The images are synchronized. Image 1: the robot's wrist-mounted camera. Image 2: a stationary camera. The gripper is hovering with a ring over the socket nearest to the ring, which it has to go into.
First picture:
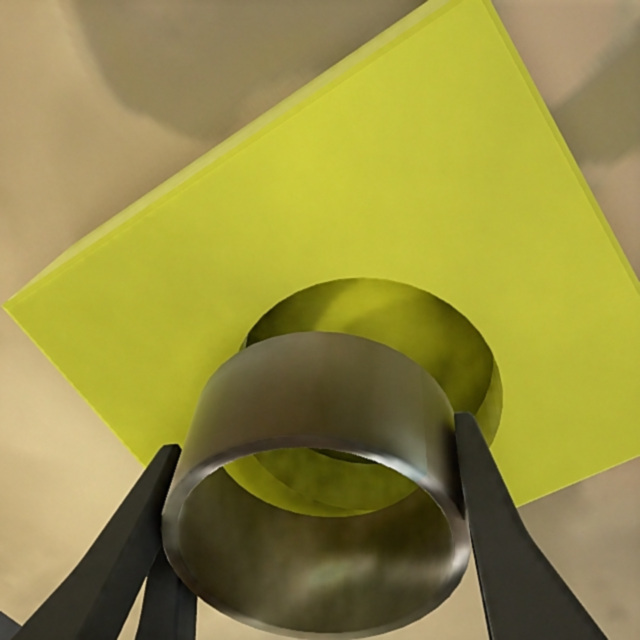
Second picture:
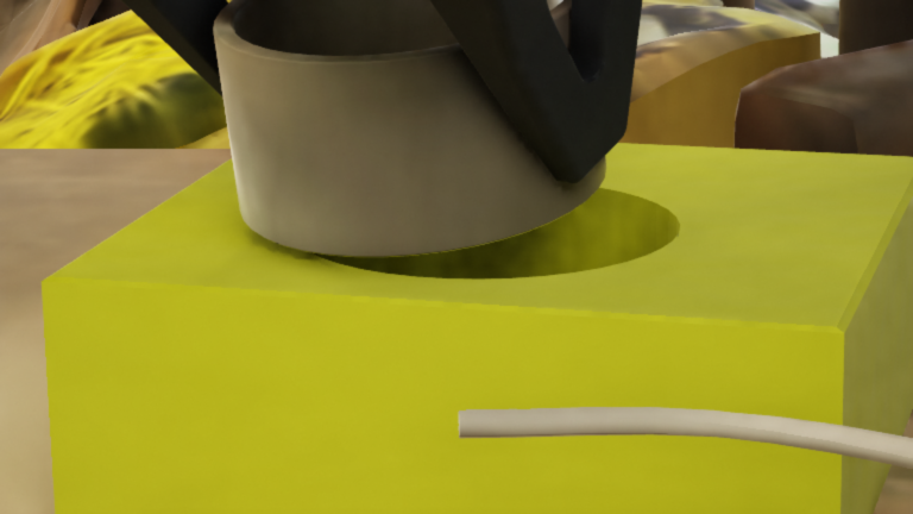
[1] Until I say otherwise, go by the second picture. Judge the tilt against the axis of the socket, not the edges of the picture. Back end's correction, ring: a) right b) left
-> a

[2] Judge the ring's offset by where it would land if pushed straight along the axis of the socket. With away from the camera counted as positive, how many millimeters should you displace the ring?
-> -2.5 mm

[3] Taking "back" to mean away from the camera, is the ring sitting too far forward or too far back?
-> too far back

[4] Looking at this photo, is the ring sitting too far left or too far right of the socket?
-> It's sitting too far left.

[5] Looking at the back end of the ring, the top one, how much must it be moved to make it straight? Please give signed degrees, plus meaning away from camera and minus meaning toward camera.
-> +7°

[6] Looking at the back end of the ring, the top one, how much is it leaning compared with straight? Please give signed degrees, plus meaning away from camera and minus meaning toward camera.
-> -7°

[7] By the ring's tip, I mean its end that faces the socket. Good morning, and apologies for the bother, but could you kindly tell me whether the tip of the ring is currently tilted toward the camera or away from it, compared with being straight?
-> Away
